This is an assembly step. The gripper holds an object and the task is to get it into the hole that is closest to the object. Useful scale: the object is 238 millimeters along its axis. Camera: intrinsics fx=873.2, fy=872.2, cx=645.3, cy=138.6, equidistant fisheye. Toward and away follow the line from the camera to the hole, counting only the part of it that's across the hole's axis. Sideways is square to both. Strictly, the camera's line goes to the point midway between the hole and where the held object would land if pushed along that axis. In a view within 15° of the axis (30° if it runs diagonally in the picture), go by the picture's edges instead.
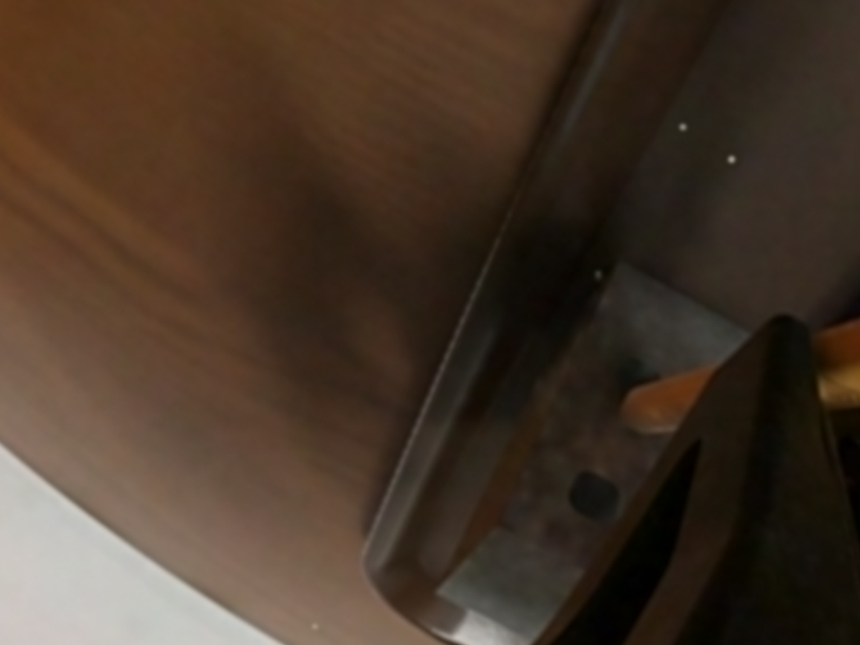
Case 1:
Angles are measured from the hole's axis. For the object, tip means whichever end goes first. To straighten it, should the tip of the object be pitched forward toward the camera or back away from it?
The tip should be pitched forward toward the camera.

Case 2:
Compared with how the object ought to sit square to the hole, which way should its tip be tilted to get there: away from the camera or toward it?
Toward it

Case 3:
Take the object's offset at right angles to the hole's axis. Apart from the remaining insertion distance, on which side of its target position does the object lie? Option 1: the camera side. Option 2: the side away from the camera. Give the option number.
1

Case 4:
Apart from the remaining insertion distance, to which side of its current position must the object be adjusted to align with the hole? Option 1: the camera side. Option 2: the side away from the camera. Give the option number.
2

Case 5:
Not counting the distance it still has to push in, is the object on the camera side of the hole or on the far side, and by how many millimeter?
On the camera side, 7.0 mm.
